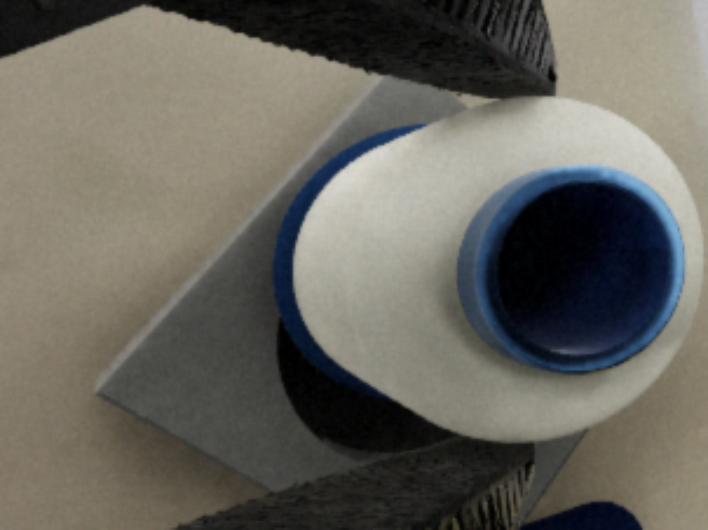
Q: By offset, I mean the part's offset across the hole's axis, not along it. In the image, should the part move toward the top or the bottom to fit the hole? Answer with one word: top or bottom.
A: bottom
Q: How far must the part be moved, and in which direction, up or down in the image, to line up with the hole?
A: 14 mm down
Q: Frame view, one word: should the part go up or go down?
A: down
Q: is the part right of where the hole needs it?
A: no
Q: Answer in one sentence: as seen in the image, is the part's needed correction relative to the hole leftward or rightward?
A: Its needed correction is rightward.
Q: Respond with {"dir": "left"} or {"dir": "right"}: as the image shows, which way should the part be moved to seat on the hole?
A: {"dir": "right"}
